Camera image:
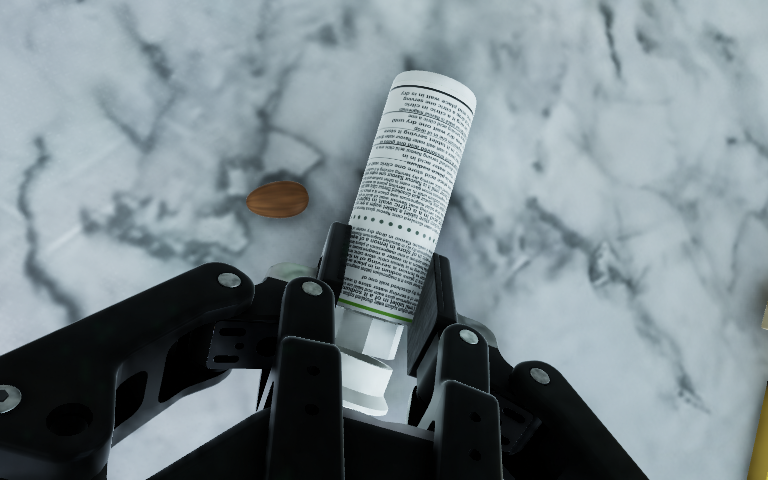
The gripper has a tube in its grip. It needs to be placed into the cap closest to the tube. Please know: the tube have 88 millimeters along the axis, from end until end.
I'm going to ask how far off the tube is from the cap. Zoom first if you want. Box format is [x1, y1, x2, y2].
[190, 130, 540, 480]
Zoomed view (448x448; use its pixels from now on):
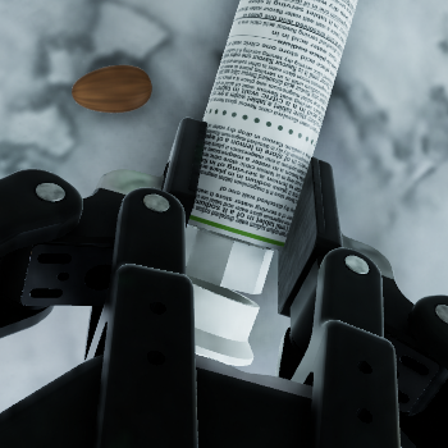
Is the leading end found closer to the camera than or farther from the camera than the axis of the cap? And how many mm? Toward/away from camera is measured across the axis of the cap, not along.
Hard to tell from this view: somewhere between 1.0 mm closer and 13.0 mm farther. I'd look again from closer, or from another side.
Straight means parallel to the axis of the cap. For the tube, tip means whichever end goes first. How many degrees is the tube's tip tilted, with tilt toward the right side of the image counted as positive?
6°
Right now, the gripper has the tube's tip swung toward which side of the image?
Right
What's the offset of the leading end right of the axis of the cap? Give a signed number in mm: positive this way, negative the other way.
1.8
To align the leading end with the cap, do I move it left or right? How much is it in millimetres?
Left, 1.8 mm
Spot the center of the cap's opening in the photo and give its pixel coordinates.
(205, 283)
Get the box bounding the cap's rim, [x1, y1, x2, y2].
[158, 263, 252, 304]
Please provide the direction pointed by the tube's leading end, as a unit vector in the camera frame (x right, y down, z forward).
[-0.29, 0.95, -0.11]
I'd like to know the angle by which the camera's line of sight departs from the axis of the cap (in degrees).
85 deg
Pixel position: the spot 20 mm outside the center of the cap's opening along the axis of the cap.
(237, 207)
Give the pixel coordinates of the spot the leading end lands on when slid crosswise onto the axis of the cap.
(208, 277)
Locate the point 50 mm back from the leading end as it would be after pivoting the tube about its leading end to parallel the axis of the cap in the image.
(292, 95)
